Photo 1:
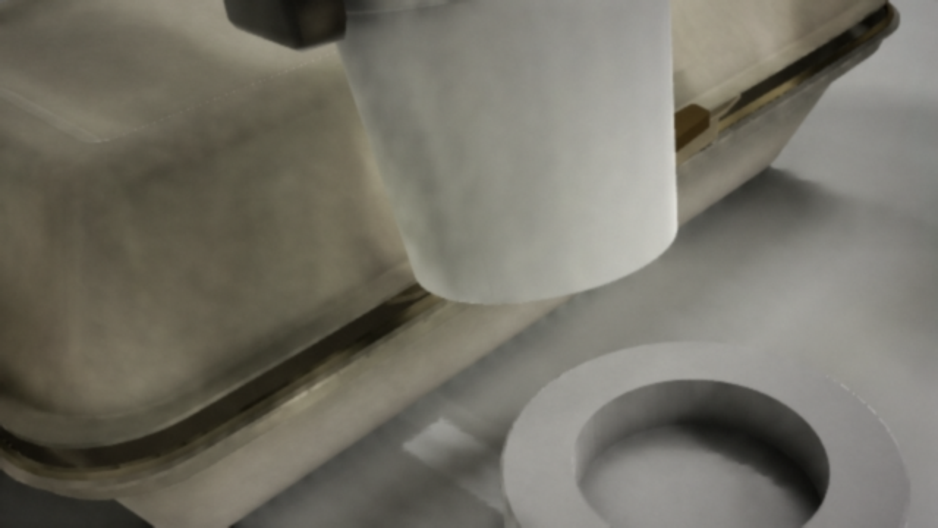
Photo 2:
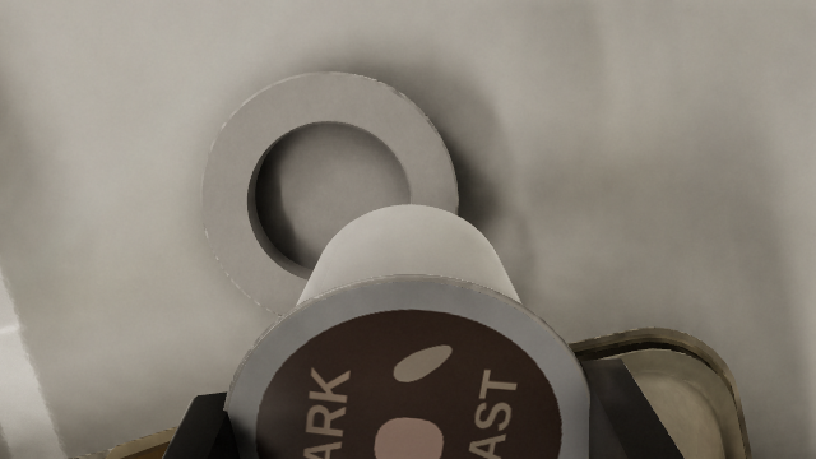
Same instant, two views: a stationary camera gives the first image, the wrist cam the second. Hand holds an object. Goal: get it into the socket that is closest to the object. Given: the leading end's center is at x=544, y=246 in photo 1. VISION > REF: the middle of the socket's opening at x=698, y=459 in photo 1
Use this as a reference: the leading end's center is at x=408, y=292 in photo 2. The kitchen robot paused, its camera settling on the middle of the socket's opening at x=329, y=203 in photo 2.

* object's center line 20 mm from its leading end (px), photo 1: x=518, y=107
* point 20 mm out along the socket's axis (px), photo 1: x=700, y=358
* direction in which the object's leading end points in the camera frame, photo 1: [0.20, 0.91, 0.36]
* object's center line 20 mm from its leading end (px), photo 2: x=408, y=349
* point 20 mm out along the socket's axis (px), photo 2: x=319, y=218
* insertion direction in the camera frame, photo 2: [0.00, -0.19, 0.98]
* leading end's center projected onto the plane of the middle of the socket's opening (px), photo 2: x=408, y=246
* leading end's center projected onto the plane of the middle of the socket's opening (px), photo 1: x=558, y=469
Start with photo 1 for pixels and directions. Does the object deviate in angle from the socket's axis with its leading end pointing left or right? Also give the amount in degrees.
7.4 degrees right
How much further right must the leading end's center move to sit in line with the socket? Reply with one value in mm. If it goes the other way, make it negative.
21.8
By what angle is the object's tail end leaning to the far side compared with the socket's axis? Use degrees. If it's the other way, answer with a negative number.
10.4
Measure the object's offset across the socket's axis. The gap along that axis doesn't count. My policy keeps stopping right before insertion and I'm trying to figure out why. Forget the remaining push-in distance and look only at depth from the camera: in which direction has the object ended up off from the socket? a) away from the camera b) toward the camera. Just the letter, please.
b
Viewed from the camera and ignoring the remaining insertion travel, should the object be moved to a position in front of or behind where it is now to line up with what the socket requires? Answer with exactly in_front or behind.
behind
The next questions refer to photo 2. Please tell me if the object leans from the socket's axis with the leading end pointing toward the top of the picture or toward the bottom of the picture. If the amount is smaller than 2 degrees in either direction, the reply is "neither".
up
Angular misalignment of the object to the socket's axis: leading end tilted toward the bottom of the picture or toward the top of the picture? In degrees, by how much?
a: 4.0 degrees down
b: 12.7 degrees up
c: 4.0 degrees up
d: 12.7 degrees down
b
